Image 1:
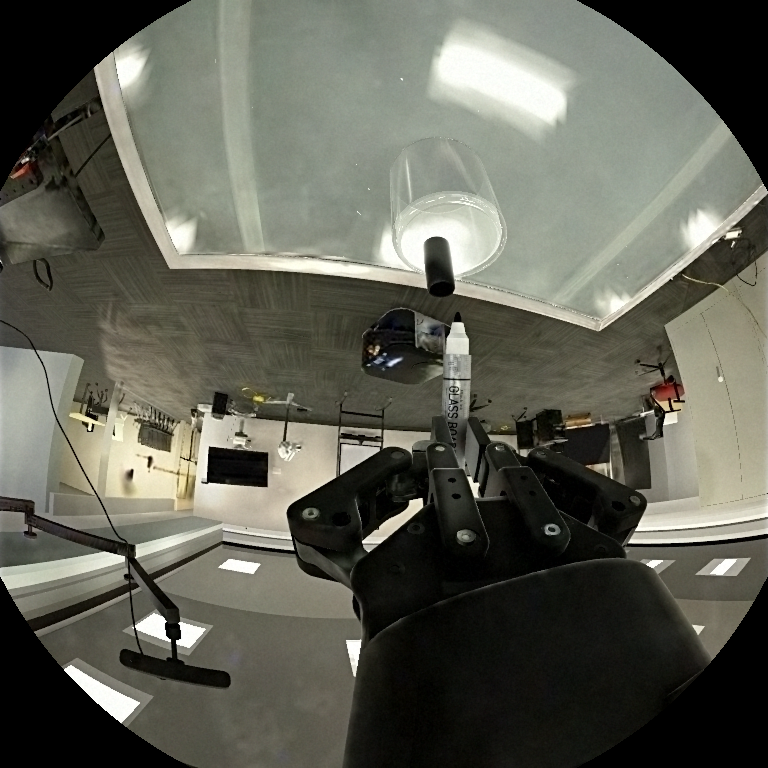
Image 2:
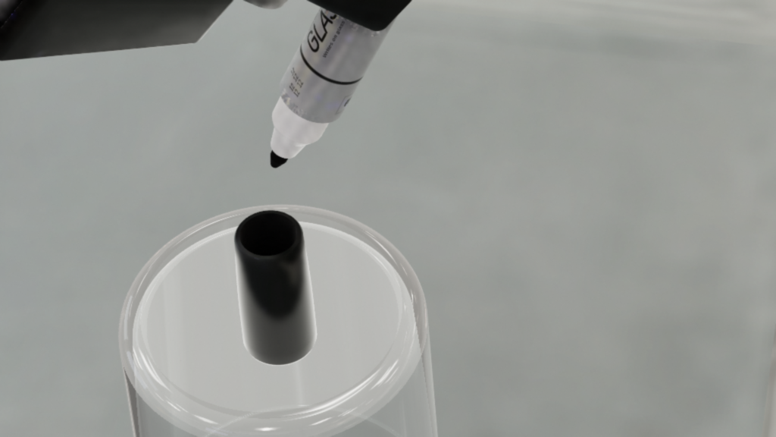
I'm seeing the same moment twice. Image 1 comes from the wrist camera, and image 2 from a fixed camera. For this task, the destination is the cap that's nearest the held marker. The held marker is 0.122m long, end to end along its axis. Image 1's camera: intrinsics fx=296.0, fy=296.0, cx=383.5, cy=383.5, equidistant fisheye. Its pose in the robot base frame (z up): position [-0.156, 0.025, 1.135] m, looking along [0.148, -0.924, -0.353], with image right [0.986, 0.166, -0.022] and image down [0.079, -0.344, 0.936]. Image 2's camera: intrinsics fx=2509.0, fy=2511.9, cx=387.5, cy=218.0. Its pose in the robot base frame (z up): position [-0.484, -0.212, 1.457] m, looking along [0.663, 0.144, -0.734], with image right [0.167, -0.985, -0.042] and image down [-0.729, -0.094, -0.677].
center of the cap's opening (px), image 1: (441,289)
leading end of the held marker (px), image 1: (457,311)
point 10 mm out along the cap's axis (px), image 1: (442,303)
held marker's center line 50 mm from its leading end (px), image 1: (455,400)
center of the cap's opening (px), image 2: (268,234)
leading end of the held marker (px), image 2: (273,165)
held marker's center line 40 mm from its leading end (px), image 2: (337,49)
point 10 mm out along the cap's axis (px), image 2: (265,205)
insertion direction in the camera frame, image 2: [0.04, 0.68, 0.73]
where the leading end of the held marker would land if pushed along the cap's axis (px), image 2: (278,207)
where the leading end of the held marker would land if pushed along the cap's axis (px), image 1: (455,292)
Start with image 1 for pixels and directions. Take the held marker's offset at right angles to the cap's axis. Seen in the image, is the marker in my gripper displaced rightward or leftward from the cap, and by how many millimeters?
Rightward, 7.9 mm
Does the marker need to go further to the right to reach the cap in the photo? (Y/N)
N
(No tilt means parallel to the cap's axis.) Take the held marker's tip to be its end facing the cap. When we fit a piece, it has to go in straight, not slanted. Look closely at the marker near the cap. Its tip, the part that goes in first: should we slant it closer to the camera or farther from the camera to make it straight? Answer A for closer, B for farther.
B
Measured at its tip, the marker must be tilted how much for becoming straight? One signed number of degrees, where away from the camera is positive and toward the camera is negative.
+24°
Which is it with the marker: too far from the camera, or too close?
Too far from the camera, 4.1 mm.
